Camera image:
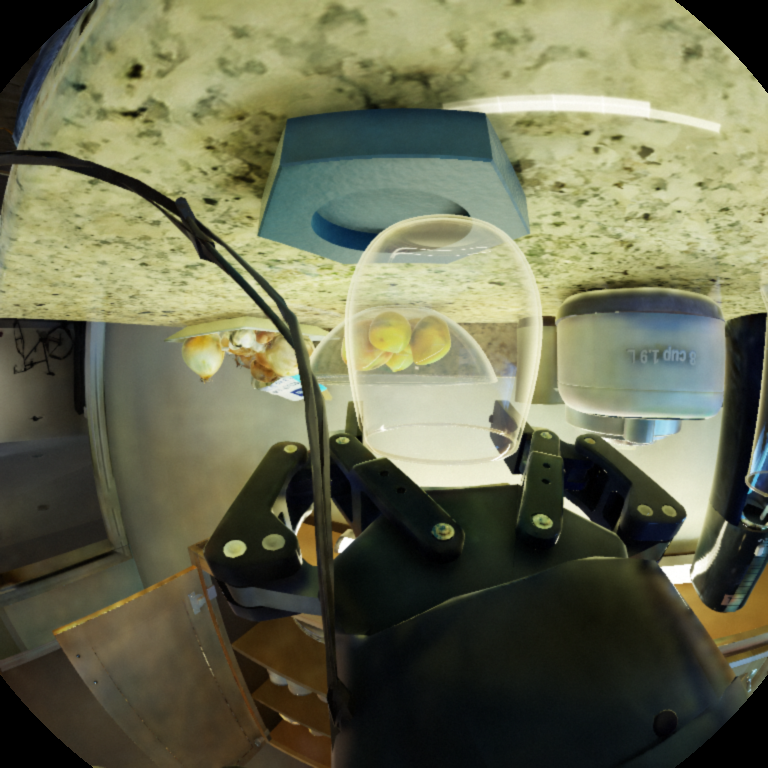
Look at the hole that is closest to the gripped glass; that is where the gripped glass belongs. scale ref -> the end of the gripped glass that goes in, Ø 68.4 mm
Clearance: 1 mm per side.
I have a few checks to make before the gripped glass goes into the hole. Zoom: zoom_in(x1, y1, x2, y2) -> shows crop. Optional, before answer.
zoom_in(190, 90, 640, 540)
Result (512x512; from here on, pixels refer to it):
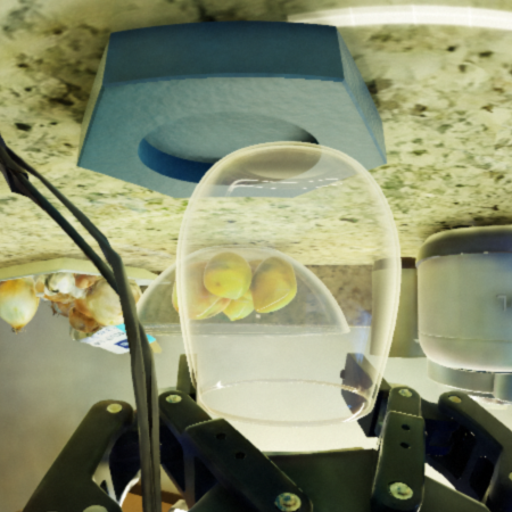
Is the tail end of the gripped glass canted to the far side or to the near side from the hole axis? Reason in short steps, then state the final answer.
If it were straight, the gripped glass would be seen about 67° from end-on
It's seen about 69° from end-on
Its tail end leans 69 - 67 = 2° to the far side, so its leading end points to the near side
Answer: far side
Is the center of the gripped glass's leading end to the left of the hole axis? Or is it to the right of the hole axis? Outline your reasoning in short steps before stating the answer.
Leading end at [287, 164], hole at [229, 156]
Gap along the axis ≈ 2.8 mm
Pushed straight in, it lands at [287, 157]
Its miss has a component of 58.0 px right
Scale that way ≈ 2.59 px/mm
Offset = 58.0 / 2.59 = 22.4 mm
Answer: right
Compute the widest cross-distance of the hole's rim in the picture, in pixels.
184
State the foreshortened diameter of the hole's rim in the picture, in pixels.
74
